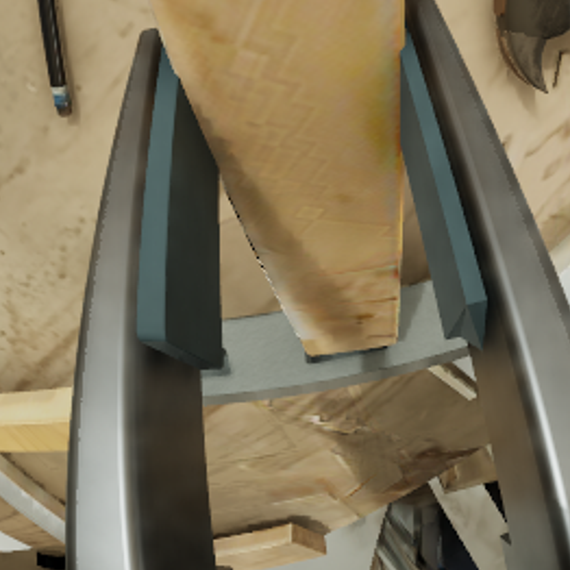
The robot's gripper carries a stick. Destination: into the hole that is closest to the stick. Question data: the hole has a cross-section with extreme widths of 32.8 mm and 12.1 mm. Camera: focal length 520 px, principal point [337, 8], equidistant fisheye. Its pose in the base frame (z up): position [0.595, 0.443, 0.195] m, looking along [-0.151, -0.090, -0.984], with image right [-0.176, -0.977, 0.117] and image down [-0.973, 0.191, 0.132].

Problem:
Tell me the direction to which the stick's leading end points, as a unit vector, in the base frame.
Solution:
[-0.87, 0.01, -0.50]
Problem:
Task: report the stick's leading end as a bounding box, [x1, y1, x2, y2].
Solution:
[307, 317, 397, 355]
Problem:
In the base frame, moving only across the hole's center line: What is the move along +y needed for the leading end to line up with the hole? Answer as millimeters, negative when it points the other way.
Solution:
3
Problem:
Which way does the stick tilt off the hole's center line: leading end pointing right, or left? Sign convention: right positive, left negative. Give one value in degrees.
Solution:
0.4
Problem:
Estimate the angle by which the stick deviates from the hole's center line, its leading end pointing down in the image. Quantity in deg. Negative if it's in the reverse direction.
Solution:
5.1
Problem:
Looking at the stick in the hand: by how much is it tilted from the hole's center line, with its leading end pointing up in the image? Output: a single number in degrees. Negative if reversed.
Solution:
-5.1
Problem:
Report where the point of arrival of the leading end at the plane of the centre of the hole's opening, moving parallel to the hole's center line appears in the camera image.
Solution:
[353, 345]
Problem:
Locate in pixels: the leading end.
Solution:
[351, 337]
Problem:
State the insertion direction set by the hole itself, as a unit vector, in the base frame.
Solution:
[-0.82, 0.00, -0.57]
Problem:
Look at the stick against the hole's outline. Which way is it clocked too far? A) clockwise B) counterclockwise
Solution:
A
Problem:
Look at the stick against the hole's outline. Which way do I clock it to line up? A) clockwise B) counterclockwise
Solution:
B
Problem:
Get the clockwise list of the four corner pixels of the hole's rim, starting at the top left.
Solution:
[300, 337], [381, 320], [388, 348], [306, 364]
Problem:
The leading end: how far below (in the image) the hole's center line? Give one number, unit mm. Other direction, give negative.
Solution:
1
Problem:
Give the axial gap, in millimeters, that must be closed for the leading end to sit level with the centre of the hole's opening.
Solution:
Can't tell exactly from nearly end-on: about 15 to 37 mm. A side view would settle it.
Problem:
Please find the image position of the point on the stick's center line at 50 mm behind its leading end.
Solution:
[339, 291]
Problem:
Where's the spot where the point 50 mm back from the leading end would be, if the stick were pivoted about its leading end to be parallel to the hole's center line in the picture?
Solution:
[341, 306]
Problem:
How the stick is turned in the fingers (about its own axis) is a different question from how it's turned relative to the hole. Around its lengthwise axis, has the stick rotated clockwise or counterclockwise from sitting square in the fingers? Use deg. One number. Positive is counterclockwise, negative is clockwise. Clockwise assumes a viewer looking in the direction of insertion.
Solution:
-0.2
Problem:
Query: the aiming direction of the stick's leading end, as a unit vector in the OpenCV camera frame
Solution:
[0.08, 0.78, 0.62]
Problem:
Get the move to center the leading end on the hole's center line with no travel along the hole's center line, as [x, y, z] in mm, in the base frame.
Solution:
[1.0, 3.4, -1.4]
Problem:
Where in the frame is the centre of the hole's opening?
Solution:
[344, 343]
